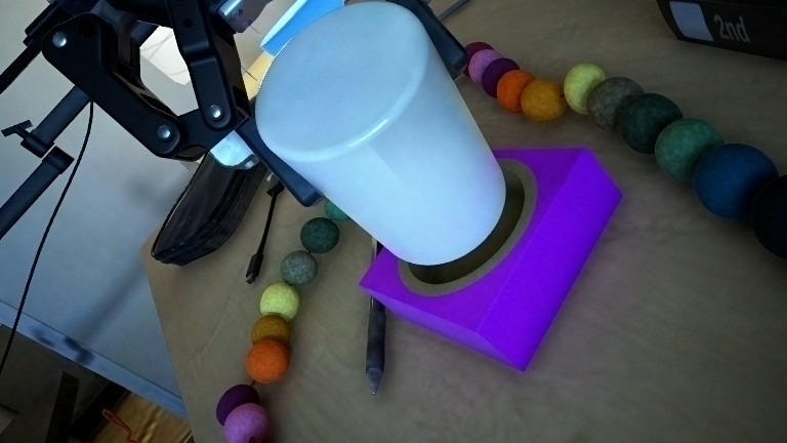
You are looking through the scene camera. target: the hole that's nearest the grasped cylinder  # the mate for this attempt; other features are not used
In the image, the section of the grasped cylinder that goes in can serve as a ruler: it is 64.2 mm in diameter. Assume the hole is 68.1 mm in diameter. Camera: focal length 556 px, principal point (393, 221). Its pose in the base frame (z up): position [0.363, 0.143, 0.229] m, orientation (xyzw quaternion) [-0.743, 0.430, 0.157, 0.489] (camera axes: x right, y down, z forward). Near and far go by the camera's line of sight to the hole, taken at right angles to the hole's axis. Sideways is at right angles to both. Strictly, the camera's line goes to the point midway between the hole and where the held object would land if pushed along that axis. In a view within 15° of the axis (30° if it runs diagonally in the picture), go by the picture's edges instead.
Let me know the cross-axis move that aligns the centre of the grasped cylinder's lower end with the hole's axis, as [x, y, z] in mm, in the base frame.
[0.4, -0.9, 0.0]
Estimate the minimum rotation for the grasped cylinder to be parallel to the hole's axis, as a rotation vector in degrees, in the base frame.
[-23, 3, 0]
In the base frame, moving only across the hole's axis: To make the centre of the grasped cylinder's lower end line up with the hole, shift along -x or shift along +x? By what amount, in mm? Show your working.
Move down in the image ≈ -0.7 mm, along [-0.95, 0.30, 0.00]
Move farther from the camera ≈ -0.8 mm, along [0.30, 0.95, 0.00]
x: -0.7 × -0.95 + -0.8 × 0.3 = 0.4 mm
Answer: 0.4 mm +x
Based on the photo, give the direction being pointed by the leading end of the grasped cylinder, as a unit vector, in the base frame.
[0.05, 0.39, -0.92]
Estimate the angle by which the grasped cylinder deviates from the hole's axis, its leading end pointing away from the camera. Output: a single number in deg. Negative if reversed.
+23
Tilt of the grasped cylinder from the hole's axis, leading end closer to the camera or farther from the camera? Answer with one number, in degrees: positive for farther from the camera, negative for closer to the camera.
+23
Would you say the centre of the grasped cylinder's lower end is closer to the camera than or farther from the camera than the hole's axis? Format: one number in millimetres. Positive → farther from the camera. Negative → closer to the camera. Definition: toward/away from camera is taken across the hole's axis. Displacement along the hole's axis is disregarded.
+0.8
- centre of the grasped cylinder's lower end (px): (439, 203)
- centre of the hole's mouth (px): (462, 223)
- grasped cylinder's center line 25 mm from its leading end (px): (417, 175)
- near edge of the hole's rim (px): (494, 254)
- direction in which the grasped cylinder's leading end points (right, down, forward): [0.44, 0.44, 0.78]
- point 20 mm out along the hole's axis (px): (436, 197)
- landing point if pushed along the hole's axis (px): (460, 223)
